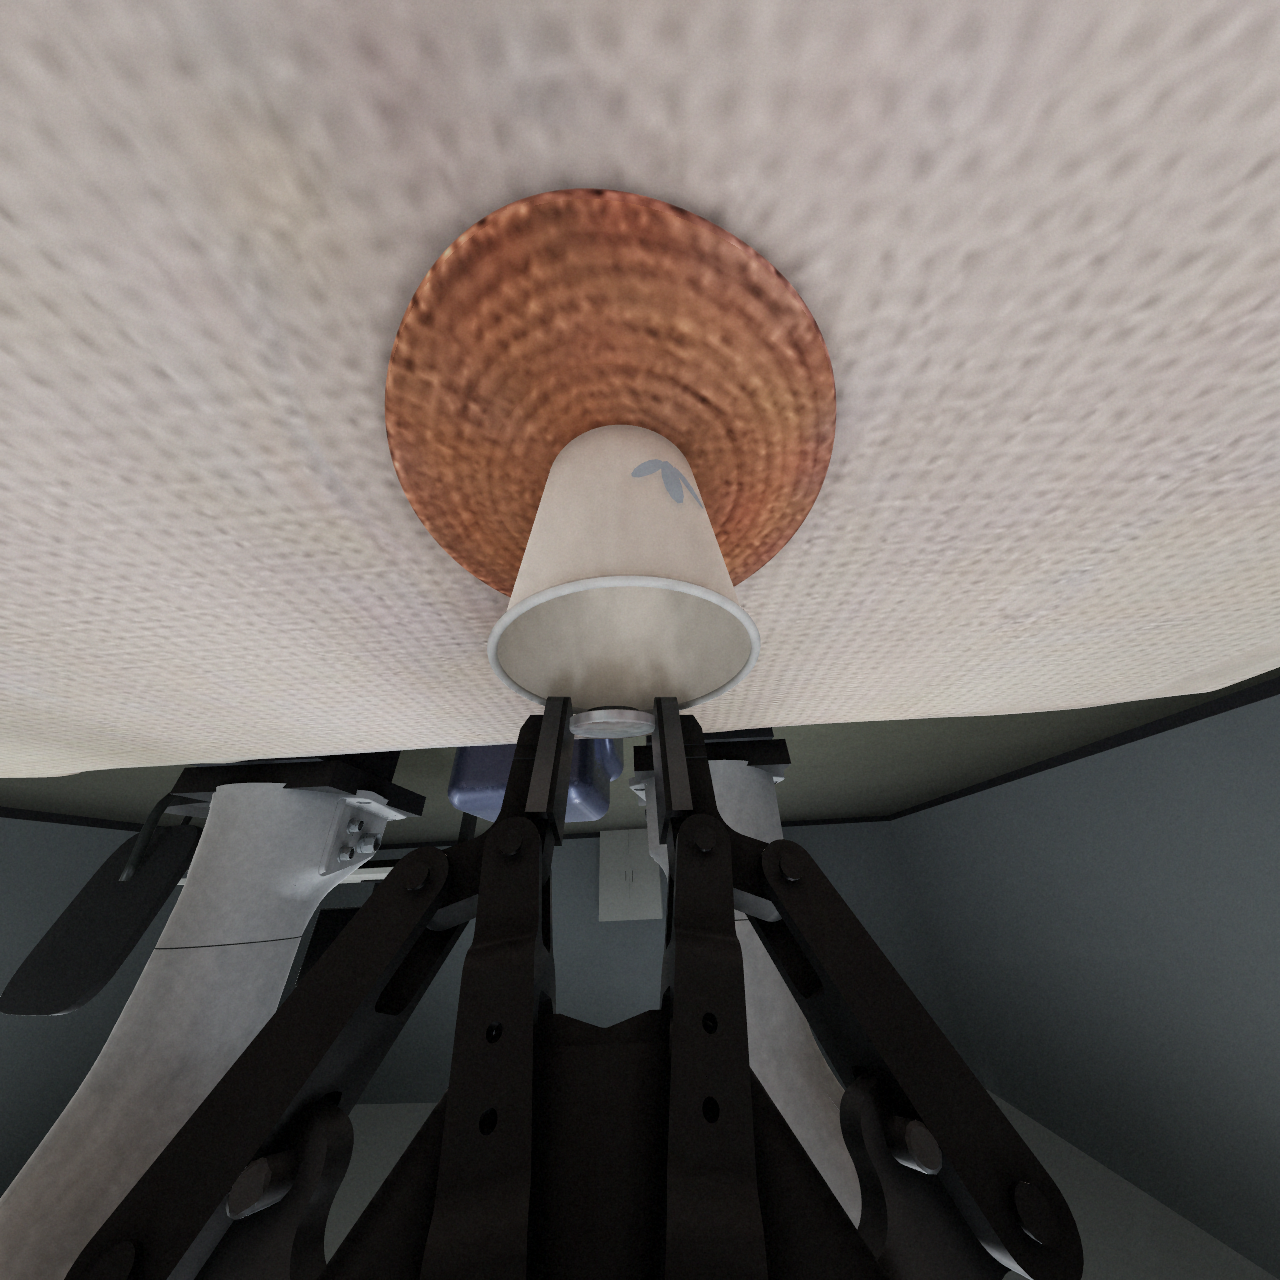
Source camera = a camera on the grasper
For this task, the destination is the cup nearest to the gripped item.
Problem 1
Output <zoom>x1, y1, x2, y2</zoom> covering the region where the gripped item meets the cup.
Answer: <zoom>400, 430, 840, 870</zoom>
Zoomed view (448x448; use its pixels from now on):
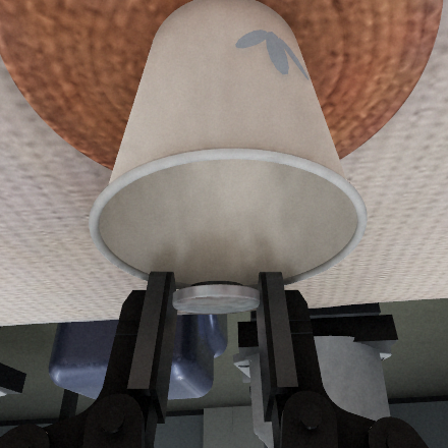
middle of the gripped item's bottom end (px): [216, 287]
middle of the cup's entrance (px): [230, 243]
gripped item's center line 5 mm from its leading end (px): [216, 302]
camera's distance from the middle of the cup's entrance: 10.8 cm
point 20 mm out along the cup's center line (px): [232, 315]
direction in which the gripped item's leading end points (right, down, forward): [-0.03, -0.92, 0.40]
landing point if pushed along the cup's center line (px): [216, 280]
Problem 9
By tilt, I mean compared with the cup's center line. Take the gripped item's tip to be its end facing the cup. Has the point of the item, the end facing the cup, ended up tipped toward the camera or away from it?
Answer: Toward the camera
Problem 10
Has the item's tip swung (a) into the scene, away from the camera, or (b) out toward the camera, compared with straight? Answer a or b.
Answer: b
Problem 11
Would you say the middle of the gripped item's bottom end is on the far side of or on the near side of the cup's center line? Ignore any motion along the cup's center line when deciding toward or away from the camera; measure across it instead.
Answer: far side
